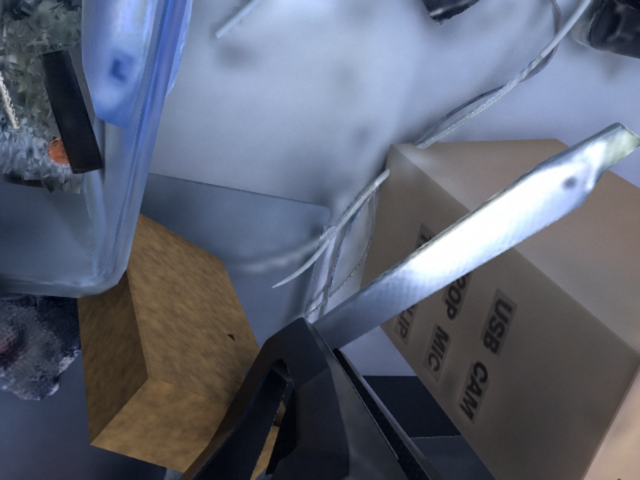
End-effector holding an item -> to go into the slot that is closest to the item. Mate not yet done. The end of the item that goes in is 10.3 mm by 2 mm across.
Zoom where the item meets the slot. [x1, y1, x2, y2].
[200, 230, 390, 420]
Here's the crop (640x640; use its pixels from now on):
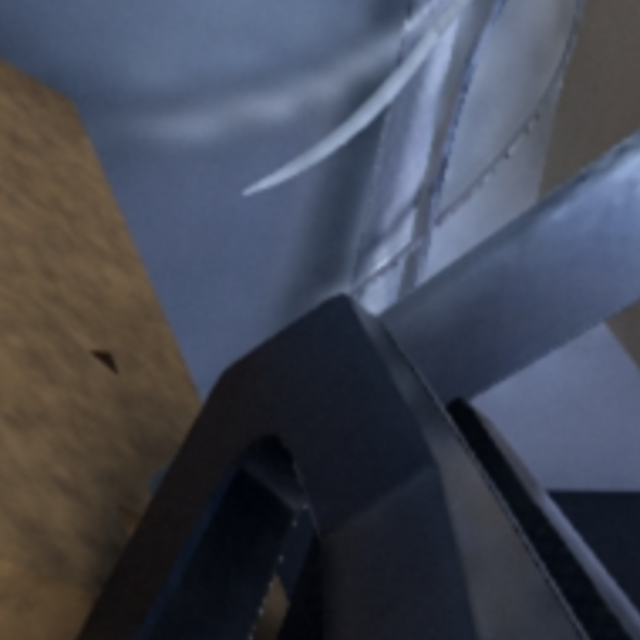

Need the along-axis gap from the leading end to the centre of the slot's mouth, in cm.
0.11

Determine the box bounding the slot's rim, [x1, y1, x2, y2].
[114, 502, 238, 586]

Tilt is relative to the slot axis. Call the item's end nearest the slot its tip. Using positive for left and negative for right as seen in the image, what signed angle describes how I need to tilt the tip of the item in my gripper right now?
-13°

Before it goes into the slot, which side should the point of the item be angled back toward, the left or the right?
It should be angled back toward the right.

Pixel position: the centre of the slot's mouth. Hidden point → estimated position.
(177, 544)

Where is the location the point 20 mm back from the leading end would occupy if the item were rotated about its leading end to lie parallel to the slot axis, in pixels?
(336, 347)

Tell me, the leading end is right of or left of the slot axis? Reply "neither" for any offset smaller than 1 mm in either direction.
left

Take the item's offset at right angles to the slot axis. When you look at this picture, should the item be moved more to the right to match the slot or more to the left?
right

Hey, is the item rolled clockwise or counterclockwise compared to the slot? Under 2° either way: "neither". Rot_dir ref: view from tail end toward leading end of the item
clockwise

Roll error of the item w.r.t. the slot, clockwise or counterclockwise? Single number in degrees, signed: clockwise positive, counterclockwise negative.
13

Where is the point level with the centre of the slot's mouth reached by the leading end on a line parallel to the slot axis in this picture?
(173, 523)

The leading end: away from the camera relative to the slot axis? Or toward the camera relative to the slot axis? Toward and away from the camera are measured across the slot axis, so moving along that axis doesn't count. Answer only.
away

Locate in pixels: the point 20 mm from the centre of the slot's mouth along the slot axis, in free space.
(334, 376)

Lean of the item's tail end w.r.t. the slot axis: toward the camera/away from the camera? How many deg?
8° toward

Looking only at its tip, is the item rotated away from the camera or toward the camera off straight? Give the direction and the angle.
Away from the camera, 8°

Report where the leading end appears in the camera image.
(181, 514)

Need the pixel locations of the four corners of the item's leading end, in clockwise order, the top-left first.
(144, 474), (219, 535), (218, 553), (142, 492)

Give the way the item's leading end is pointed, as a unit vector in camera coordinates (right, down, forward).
[-0.78, 0.54, 0.32]

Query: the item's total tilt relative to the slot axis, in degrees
15

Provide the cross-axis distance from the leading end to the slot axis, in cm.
0.28
